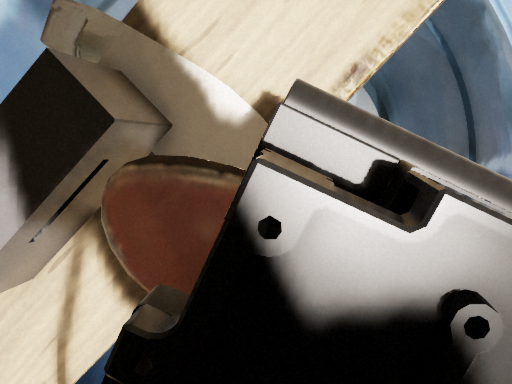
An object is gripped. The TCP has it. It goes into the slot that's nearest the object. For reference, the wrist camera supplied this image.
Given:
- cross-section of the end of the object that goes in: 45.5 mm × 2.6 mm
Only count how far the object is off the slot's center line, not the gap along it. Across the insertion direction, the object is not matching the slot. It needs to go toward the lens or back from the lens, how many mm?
Back from the lens, 36 mm.

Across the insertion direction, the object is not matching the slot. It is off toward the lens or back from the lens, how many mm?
Toward the lens, 36 mm.

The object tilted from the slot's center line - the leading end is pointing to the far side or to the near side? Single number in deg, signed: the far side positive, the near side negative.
8.2

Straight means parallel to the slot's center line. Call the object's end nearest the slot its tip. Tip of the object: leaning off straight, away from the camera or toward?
Away

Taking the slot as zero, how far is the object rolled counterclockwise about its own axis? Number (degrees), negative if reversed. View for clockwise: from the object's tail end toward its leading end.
1.3

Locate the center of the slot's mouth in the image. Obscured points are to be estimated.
[68, 201]

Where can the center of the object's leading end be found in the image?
[106, 185]

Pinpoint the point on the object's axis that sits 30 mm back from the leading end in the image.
[184, 231]

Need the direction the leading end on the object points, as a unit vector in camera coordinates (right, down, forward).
[-0.87, -0.49, 0.13]

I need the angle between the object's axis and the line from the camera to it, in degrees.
67.8°

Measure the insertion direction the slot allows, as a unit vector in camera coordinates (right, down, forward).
[-0.69, -0.72, 0.06]

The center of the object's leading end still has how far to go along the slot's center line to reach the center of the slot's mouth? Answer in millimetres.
15 mm

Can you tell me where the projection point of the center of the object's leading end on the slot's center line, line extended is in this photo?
[94, 229]

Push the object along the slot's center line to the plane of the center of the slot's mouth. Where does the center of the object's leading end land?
[75, 153]
